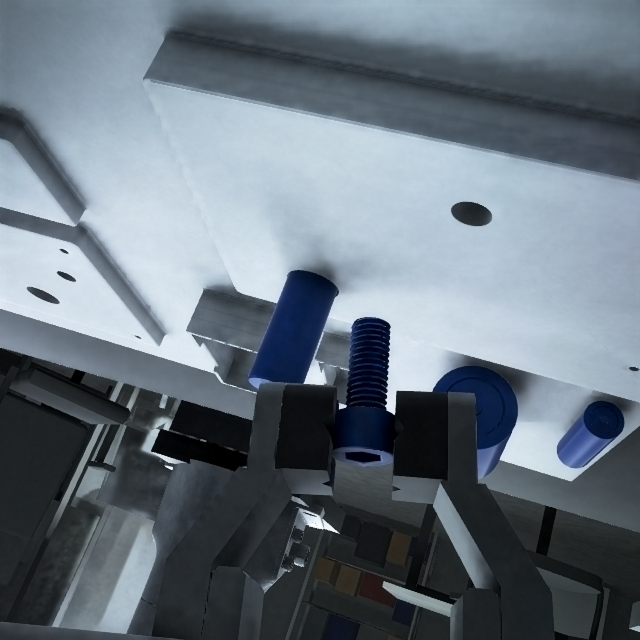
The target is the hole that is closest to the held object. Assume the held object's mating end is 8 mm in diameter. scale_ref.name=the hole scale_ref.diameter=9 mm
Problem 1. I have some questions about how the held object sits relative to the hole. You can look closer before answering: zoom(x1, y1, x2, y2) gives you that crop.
zoom(200, 100, 560, 460)
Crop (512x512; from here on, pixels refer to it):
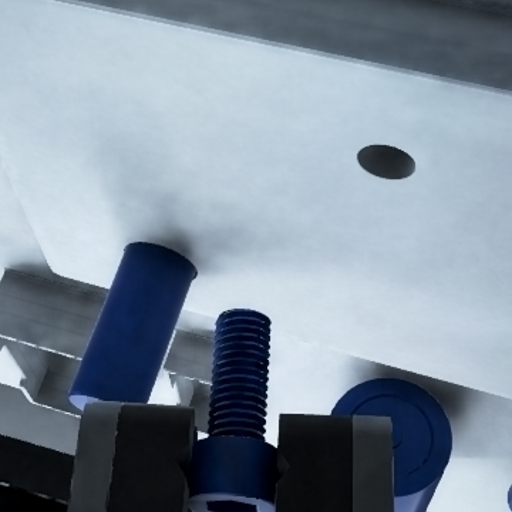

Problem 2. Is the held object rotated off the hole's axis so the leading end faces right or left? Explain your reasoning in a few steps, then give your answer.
Leading end at (243, 319)
20 mm back along its center line: (235, 449)
If it were straight, that would be at (201, 446)
The difference has a component of 34.0 px right
At about 7.28 px/mm, that's 34.0 / 7.28 = 4.7 mm
Its back end leans asin(4.7 / 20) = 14° that way, so its leading end points left
Answer: Left

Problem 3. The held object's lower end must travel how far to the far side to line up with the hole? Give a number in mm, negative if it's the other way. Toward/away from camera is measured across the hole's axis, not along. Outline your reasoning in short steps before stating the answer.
Leading end at (243, 319), hole at (386, 162)
Gap along the axis ≈ 32.3 mm
Pushed straight in, it lands at (303, 140)
Its miss has a component of 1.1 px to the far side
Scale that way ≈ 3.54 px/mm
Offset = 1.1 / 3.54 = 0.3 mm
Answer: -0.3

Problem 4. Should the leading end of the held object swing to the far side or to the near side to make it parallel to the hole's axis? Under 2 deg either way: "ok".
Near side
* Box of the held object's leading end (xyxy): [215, 306, 271, 332]
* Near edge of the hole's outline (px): (392, 147)
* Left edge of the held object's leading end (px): (215, 317)
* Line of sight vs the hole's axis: 57 deg
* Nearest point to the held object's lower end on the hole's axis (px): (331, 346)
